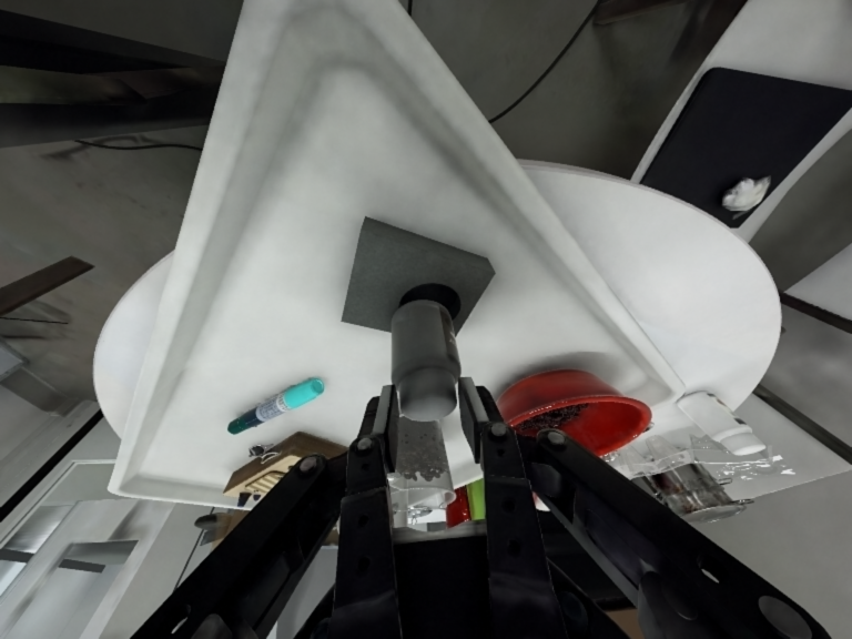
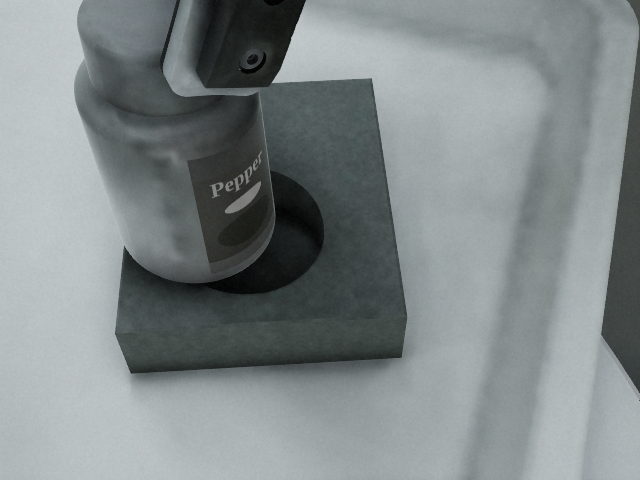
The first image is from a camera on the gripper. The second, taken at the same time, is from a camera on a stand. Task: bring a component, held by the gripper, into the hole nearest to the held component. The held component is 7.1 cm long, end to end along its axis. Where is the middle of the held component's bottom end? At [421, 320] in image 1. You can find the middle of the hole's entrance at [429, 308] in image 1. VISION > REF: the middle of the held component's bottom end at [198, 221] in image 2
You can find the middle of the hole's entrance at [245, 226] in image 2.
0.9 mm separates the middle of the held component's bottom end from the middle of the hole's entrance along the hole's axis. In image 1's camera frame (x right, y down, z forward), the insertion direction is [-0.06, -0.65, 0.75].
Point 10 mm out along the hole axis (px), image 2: [242, 203]
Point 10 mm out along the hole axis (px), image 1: [430, 317]
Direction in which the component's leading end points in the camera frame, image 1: [-0.08, -0.65, 0.75]
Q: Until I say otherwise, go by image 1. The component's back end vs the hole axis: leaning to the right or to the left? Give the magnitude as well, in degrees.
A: Right, 1°
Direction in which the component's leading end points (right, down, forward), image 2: [0.00, 0.60, 0.80]
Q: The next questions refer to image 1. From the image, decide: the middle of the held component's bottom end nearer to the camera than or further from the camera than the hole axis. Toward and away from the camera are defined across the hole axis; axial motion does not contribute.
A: Further
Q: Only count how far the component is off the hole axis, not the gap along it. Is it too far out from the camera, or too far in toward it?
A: Too far out from the camera, 10.6 mm.
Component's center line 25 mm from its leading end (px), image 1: [423, 345]
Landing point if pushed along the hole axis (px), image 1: [421, 320]
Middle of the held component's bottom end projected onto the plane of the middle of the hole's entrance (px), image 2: [198, 223]
